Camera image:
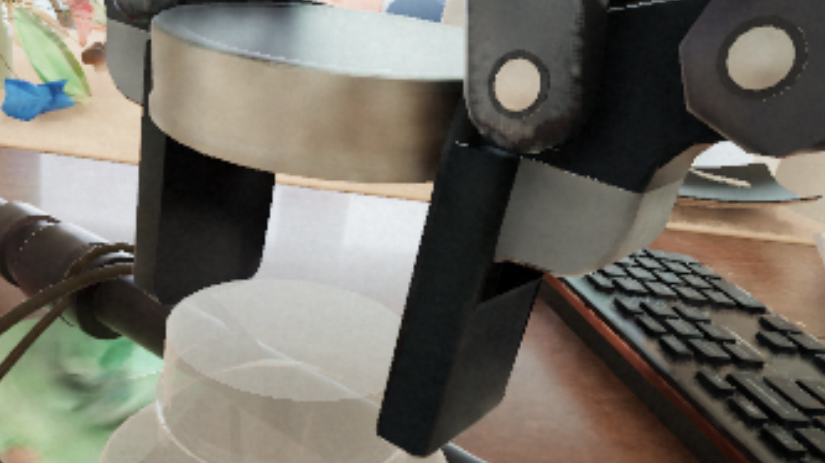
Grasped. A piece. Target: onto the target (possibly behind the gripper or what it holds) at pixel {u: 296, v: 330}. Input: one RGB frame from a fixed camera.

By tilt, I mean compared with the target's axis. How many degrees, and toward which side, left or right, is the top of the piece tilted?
3 degrees, left
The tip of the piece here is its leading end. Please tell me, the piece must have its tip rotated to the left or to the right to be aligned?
To the left.
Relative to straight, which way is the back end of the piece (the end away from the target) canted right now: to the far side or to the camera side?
Camera side
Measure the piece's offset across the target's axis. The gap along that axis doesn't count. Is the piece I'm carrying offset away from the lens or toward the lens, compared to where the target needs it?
It's offset toward the lens.
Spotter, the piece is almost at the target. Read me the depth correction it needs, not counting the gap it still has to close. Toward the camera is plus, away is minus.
-1.2 mm
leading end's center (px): (338, 121)
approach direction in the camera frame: [-0.16, 0.89, 0.43]
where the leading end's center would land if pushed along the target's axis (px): (307, 336)
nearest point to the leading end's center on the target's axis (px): (324, 117)
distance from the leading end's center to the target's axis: 2.1 mm
